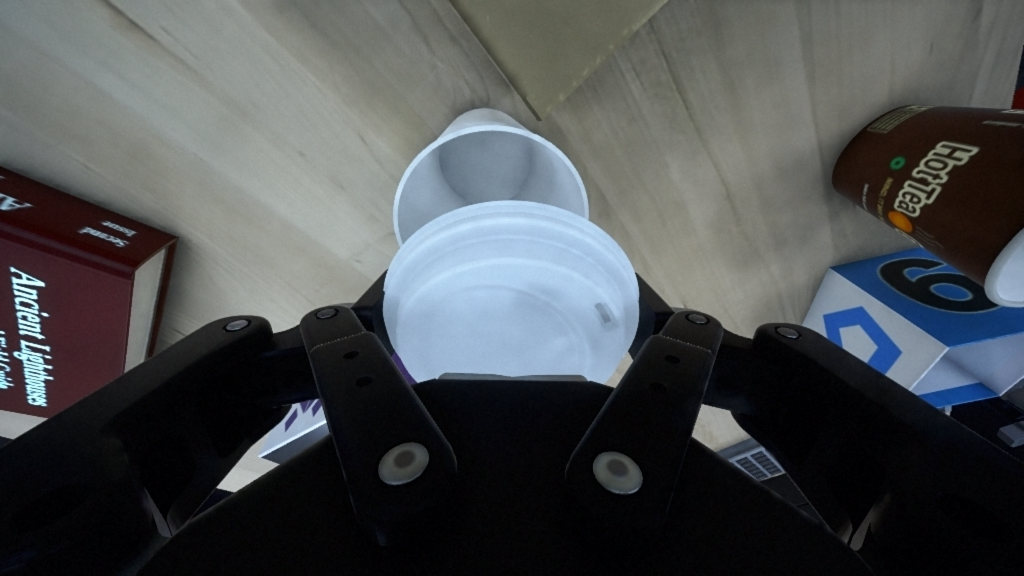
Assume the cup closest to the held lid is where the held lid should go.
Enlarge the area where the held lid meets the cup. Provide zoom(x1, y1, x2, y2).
zoom(280, 20, 680, 420)
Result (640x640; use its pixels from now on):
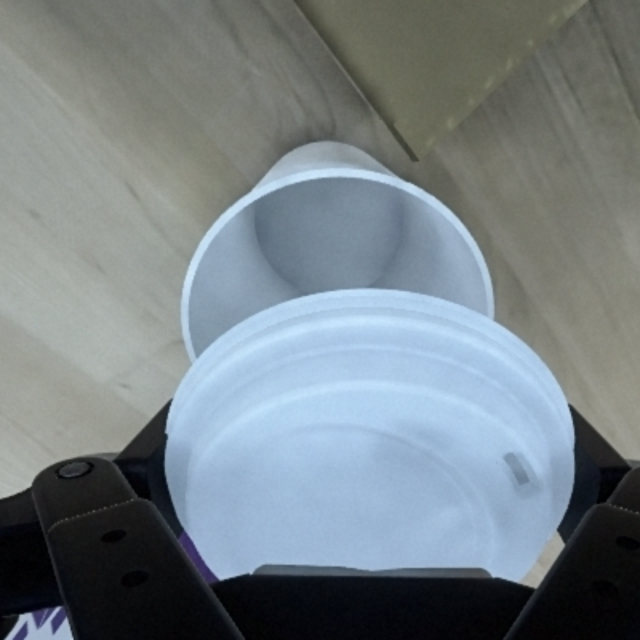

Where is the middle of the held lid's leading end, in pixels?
[369, 478]

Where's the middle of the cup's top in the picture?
[341, 335]

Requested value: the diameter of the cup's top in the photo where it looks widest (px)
314 px

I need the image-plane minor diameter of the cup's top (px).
284 px

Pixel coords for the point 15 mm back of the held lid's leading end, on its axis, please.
[368, 533]

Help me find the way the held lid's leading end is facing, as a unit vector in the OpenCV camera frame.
[0.01, -0.61, 0.79]

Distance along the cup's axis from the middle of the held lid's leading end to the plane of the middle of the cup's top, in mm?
38 mm

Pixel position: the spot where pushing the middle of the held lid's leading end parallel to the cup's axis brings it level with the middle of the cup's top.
[356, 380]

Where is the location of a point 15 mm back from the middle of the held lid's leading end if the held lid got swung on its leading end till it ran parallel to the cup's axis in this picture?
[376, 533]

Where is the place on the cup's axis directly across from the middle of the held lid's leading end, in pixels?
[351, 428]

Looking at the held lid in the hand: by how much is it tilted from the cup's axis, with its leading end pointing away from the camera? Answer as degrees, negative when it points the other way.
1

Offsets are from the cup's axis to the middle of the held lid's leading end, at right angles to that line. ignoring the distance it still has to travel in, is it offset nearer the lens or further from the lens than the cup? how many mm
further from the lens, 14 mm

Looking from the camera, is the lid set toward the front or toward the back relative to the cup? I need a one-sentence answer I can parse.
It is set toward the back.

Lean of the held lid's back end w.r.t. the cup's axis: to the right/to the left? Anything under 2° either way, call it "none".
Left

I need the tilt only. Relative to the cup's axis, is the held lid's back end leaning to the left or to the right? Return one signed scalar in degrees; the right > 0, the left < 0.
-6
